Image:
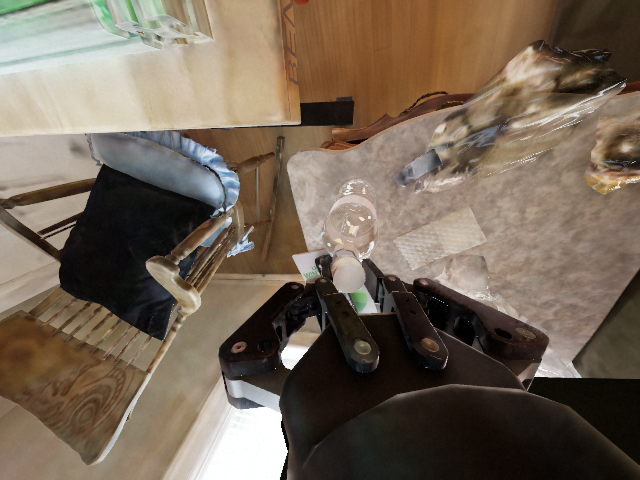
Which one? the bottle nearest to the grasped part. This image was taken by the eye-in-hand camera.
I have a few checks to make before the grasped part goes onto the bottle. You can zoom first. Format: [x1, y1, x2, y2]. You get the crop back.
[300, 200, 400, 300]
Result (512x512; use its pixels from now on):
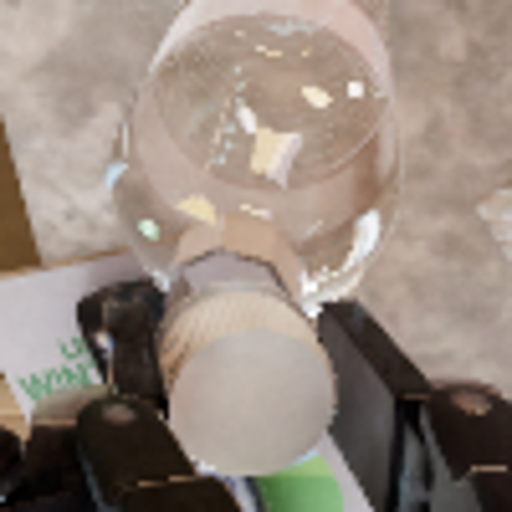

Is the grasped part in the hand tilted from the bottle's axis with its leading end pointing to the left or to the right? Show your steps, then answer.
Leading end at [234, 360]
10 mm back along its center line: [245, 388]
If it were straight, that would be at [228, 398]
The difference has a component of 14.9 px to the right
At about 6.08 px/mm, that's 14.9 / 6.08 = 2.5 mm
Its rear end leans asin(2.5 / 10) = 14° that way, so its leading end points to the left
=> left

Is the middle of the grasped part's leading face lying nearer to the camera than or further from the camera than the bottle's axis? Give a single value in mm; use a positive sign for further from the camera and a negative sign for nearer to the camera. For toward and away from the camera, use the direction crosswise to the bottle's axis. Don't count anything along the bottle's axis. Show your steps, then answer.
Leading end at [234, 360], bottle at [228, 303]
Gap along the axis ≈ 8.2 mm
Pushed straight on, it lands at [239, 331]
Its miss has a component of 25.3 px further from the camera
Scale that way ≈ 4.38 px/mm
Offset = 25.3 / 4.38 = 5.8 mm
=> 5.8

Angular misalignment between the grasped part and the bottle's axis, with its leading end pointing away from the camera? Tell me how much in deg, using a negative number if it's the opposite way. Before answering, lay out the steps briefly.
Leading end at [234, 360]
10 mm back along its center line: [245, 388]
If it were straight, that would be at [228, 398]
The difference has a component of 11.2 px nearer to the camera
At about 4.53 px/mm, that's 11.2 / 4.53 = 2.5 mm
Its rear end leans asin(2.5 / 10) = 14° that way, so its leading end points further from the camera
=> 14

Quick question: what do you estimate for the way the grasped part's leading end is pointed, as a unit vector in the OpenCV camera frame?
[-0.04, -0.30, 0.95]

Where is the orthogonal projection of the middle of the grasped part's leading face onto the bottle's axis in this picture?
[222, 331]
